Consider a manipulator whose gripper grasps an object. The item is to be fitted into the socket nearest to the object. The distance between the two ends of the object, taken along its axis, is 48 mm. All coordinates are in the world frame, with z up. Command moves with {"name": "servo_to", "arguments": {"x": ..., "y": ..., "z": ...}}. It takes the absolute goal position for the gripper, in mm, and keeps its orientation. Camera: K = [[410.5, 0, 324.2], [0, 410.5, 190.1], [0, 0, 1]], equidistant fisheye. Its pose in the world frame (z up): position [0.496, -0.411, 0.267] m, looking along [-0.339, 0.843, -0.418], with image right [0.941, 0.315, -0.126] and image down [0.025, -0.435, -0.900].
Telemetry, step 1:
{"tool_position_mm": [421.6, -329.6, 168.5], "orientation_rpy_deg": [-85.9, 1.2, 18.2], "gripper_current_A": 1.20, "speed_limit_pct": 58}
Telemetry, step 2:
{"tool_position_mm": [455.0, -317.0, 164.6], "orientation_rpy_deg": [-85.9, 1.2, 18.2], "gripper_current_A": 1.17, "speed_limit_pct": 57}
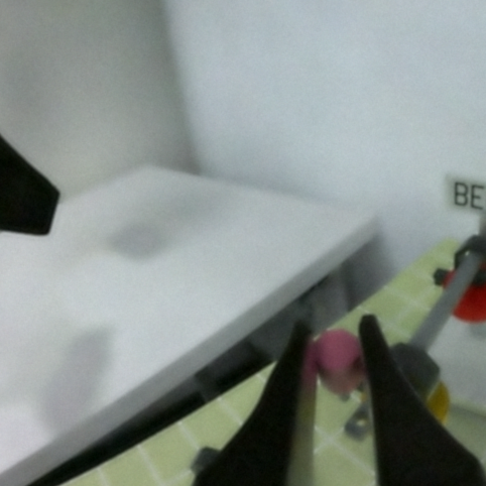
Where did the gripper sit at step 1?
[421.6, -329.6, 168.5]
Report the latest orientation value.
[-85.9, 1.2, 18.2]
